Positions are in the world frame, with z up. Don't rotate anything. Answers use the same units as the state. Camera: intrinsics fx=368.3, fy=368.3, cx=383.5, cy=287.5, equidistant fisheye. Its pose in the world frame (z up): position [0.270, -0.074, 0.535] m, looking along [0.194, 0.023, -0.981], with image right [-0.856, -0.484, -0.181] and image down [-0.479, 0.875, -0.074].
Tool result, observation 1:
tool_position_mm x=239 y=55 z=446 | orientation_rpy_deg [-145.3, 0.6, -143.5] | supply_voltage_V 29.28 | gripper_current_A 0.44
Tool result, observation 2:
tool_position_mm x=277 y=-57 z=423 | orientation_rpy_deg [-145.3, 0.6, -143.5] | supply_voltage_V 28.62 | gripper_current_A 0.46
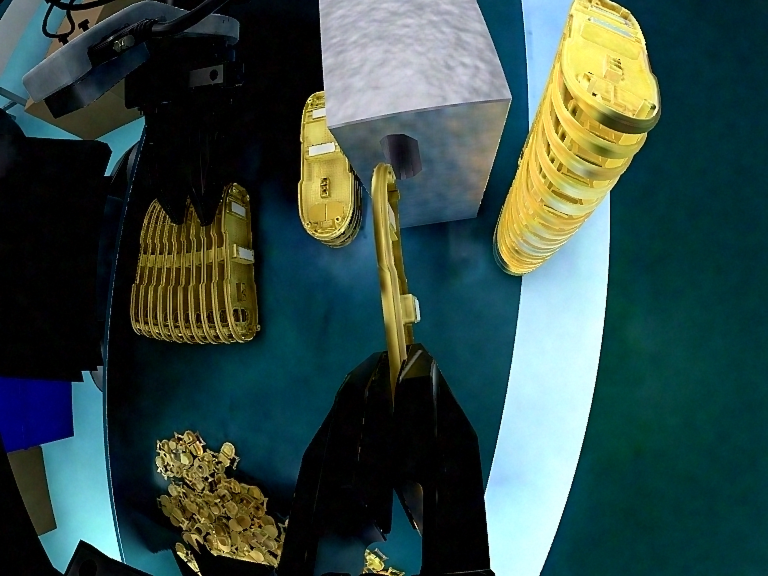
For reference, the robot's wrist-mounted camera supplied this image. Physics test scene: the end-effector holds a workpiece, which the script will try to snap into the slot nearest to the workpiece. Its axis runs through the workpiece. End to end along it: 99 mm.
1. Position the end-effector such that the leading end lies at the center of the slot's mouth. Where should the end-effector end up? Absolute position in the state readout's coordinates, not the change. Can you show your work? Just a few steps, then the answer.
Now at x=277 y=-57 z=423
Move by x=-3 y=-7 z=-3
x: 277 - 3 = 274
y: -57 - 7 = -64
z: 423 - 3 = 420
So: x=274 y=-64 z=420
